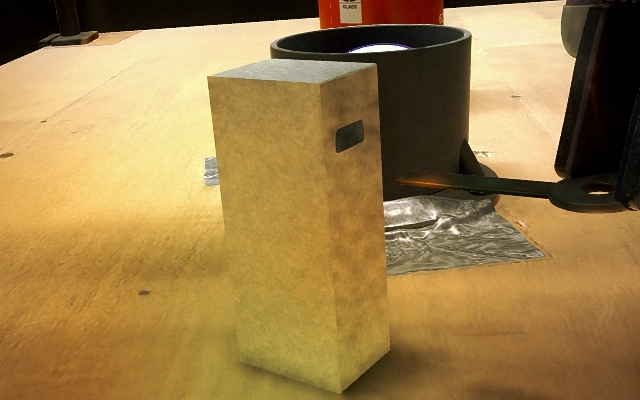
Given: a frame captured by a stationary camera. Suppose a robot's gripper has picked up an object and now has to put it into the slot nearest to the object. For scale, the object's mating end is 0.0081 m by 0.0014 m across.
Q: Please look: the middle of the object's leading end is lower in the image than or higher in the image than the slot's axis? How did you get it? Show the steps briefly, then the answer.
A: Leading end at (402, 176), slot at (349, 136)
Gap along the axis ≈ 12.2 mm
Pushed straight in, it lands at (358, 170)
Its miss has a component of 33.4 px down in the image
Scale that way ≈ 4.17 px/mm
Offset = 33.4 / 4.17 = 8.0 mm
Answer: lower
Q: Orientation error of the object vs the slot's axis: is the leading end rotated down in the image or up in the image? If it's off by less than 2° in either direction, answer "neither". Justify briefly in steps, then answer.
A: Leading end at (402, 176)
30 mm back along its center line: (526, 186)
If it were straight, that would be at (525, 193)
The difference has a component of 7.3 px up in the image
At about 4.68 px/mm, that's 7.3 / 4.68 = 1.6 mm
Its rear end leans asin(1.6 / 30) = 3° that way, so its leading end points down in the image
Answer: down
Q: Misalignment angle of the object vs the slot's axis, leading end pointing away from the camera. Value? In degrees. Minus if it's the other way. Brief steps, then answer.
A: If it were straight, the object would be seen about 61° from end-on
It's seen about 62° from end-on
Its rear end leans 62 - 61 = 1° away from the camera, so its leading end points toward the camera
Answer: -1
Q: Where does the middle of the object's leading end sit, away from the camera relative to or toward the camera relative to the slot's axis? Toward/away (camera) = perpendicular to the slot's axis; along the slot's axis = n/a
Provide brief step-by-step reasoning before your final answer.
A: Leading end at (402, 176), slot at (349, 136)
Gap along the axis ≈ 12.2 mm
Pushed straight in, it lands at (358, 170)
Its miss has a component of 12.8 px away from the camera
Scale that way ≈ 2.23 px/mm
Offset = 12.8 / 2.23 = 5.7 mm
Answer: away
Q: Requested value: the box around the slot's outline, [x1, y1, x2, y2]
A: [335, 120, 364, 152]
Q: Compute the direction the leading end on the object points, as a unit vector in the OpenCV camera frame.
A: [-0.82, -0.08, 0.56]
